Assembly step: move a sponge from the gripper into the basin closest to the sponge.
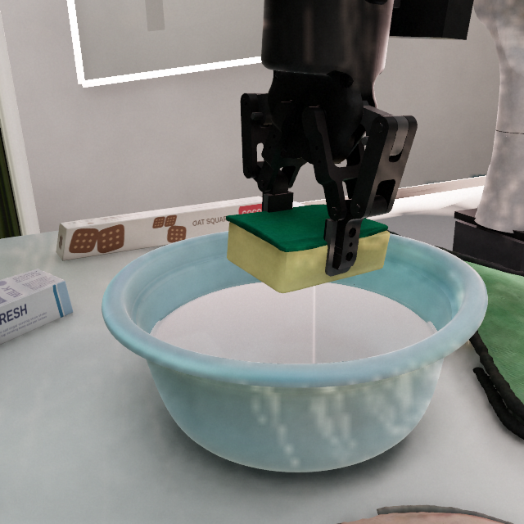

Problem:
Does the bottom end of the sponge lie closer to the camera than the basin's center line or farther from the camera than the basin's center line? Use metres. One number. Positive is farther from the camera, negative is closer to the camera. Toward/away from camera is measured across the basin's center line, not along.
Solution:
0.006

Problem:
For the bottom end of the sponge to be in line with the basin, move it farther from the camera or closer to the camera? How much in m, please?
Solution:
closer, 0.006 m

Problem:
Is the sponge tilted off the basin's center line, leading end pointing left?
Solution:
yes

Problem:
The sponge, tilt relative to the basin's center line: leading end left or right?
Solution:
left
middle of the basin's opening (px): [292, 300]
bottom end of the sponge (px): [304, 264]
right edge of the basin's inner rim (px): [448, 300]
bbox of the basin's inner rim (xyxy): [135, 251, 450, 385]
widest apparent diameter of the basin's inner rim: 315 px
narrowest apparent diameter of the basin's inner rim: 134 px
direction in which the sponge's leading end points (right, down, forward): [-0.09, 0.93, 0.37]

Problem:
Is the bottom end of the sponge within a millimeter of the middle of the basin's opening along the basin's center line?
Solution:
no
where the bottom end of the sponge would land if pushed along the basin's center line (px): [304, 296]
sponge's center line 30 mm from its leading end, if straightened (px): [304, 223]
